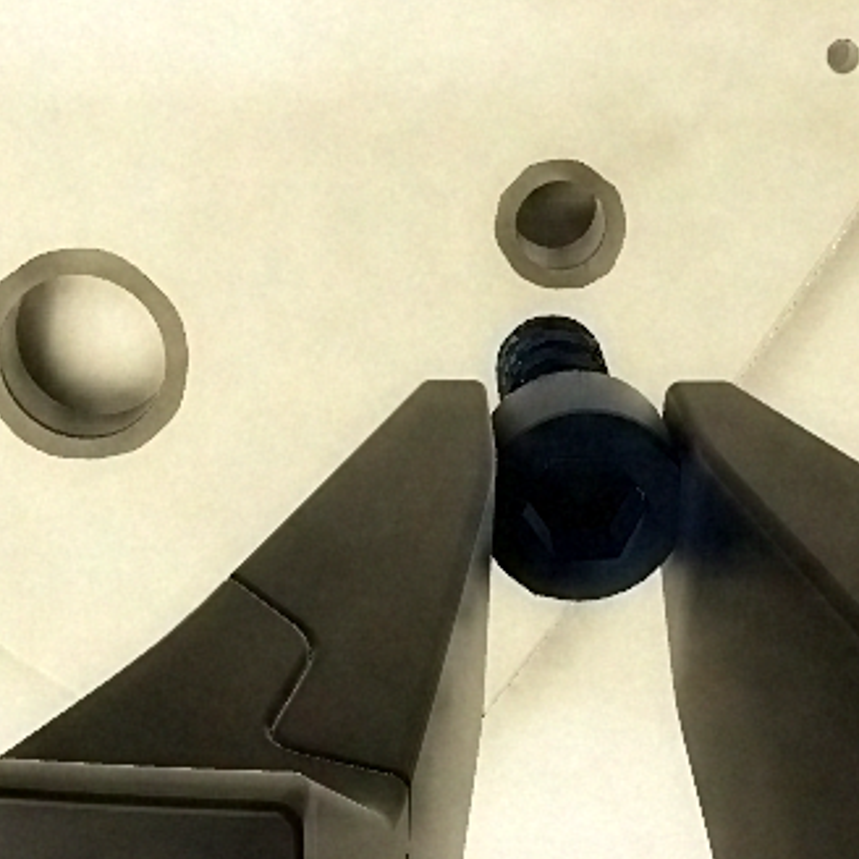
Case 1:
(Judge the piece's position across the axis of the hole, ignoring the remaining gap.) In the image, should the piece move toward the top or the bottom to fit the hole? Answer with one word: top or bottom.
top

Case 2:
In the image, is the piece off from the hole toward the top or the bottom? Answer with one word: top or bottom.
bottom

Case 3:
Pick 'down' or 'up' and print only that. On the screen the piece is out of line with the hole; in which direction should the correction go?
up

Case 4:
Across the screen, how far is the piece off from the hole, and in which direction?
3.6 mm to the left

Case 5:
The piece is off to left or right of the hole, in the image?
Left

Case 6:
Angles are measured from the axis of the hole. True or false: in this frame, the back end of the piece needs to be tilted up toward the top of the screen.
True
